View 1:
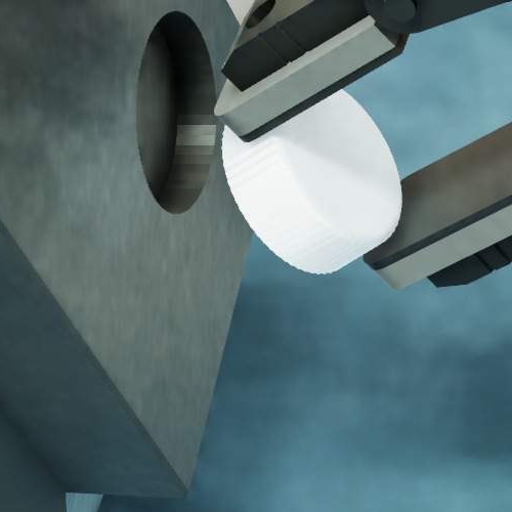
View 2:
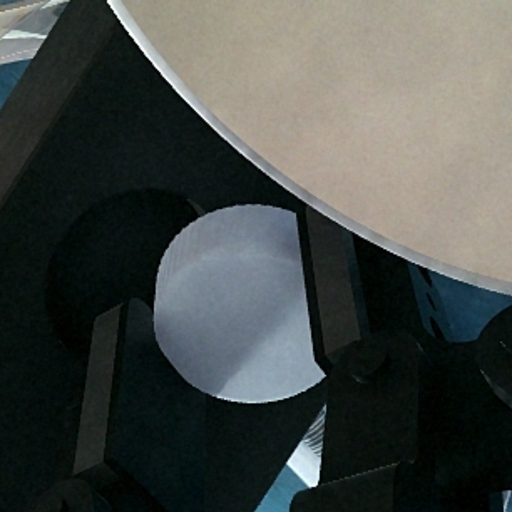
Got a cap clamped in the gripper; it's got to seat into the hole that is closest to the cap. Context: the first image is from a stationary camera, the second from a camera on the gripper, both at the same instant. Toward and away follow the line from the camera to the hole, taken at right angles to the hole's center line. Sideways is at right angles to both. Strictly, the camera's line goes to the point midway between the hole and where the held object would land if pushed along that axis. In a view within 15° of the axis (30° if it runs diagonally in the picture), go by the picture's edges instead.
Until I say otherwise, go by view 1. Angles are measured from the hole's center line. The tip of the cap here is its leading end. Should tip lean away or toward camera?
toward
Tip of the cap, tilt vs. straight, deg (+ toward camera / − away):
-16.0°
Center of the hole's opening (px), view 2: [139, 283]
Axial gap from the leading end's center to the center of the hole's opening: 18 mm
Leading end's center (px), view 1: [288, 188]
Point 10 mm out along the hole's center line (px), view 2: [162, 302]
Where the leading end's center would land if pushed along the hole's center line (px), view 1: [187, 187]
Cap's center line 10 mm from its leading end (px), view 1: [332, 161]
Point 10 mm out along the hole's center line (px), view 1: [232, 112]
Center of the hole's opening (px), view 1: [177, 112]
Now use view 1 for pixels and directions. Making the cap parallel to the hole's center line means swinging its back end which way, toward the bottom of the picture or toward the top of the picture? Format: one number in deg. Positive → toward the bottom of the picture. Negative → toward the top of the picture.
25.9
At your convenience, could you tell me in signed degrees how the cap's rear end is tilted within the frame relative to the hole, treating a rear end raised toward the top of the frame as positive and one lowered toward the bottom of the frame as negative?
+25.9°
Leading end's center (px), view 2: [253, 287]
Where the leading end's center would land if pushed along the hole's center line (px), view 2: [205, 253]
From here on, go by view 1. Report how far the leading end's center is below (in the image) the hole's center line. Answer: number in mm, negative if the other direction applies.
12
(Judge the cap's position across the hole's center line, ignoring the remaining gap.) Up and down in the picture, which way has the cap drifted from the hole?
Down
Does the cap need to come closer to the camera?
Yes.
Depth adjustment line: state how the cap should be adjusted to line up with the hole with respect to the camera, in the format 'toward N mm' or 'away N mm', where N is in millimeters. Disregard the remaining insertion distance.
toward 4 mm
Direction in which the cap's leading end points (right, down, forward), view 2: [-0.02, -0.59, 0.81]
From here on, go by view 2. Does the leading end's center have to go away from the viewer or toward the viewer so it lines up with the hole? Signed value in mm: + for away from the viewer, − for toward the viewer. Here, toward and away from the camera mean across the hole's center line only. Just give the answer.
-7
